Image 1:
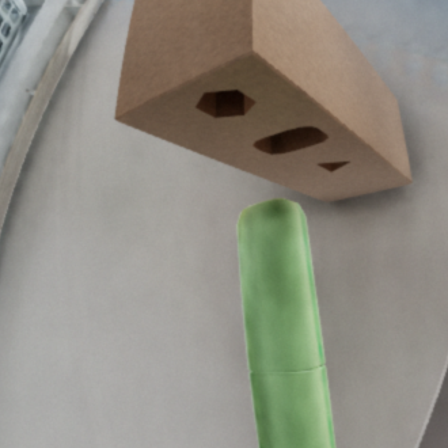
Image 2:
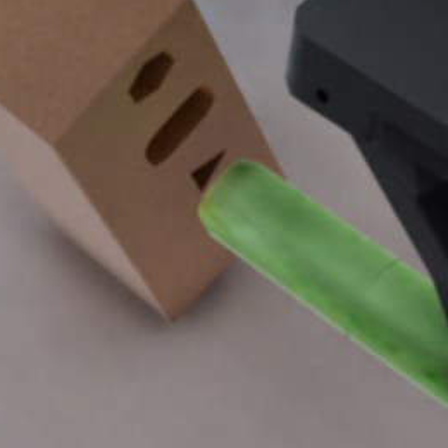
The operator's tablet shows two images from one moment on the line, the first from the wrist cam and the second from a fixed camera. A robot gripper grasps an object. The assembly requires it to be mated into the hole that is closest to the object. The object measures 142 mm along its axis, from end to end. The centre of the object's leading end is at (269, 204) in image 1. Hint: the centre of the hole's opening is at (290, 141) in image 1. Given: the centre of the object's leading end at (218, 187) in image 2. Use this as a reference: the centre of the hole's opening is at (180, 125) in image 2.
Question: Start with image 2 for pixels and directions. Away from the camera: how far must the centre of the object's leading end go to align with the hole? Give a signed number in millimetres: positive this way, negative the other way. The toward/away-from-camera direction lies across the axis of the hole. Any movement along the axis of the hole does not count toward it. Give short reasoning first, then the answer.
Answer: Image 2: leading end at (218, 187), hole at (180, 125)
Image 1: leading end at (269, 204), hole at (290, 141)
Let g be the gap along the axis, d the offset away from image 2's camera, and s the offset downward in image 2
s ≈ 4.5 mm
In image 2 it looks 12.7 mm out along the axis: 0.92 g + 0.39 d = 12.7
In image 1 it looks -6.0 mm across the axis (right is positive): 0.61 d - 0.79 s = -6.0
Solving: g = 15.5 mm, d = -4.0 mm
Answer: +4.0
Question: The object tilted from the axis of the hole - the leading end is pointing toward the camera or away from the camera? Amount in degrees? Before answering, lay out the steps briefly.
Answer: If it were straight, the object would be seen about 68° from end-on
It's seen about 67° from end-on
Its back end leans 68 - 67 = 1° toward the camera, so its leading end points away from the camera
Answer: away, 1°
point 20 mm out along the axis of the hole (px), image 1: (296, 221)
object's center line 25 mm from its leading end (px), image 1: (280, 312)
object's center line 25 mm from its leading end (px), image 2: (322, 261)
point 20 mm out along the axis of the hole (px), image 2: (257, 187)
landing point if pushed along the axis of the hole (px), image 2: (158, 139)
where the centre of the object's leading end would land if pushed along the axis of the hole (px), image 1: (265, 142)
